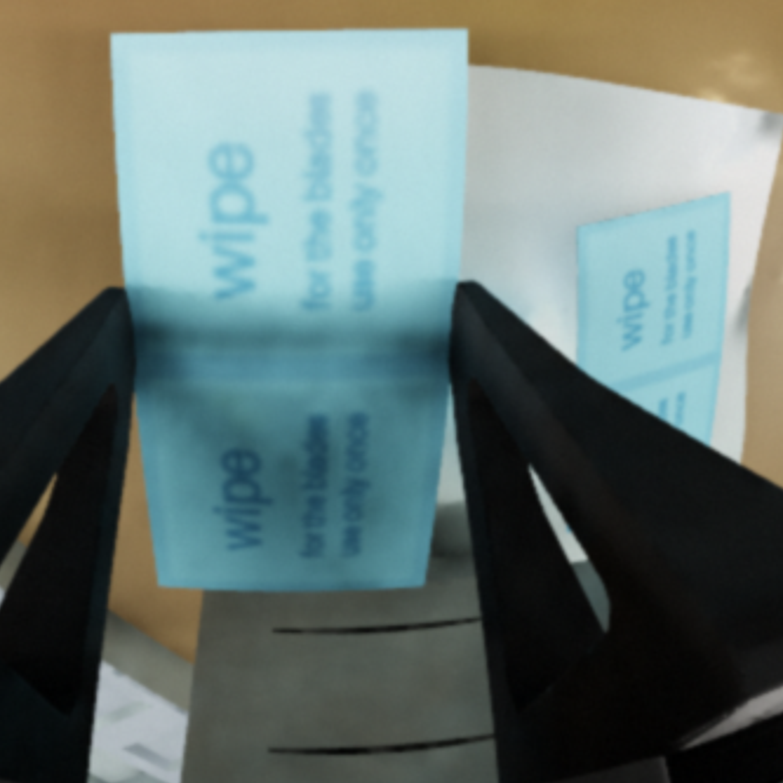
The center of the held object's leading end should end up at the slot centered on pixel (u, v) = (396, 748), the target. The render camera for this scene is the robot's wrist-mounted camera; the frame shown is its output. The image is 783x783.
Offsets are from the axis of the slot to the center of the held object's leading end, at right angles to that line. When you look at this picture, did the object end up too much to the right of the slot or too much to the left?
left
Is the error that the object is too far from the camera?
Yes
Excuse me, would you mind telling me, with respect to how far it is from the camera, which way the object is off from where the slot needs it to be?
Too far from the camera
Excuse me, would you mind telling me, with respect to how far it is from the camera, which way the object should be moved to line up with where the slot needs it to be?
Nearer the camera
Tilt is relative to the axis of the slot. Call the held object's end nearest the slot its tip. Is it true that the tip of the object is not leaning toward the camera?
No
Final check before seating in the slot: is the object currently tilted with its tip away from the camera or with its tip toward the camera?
It is tilted with its tip 9.9° toward the camera.
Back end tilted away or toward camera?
away
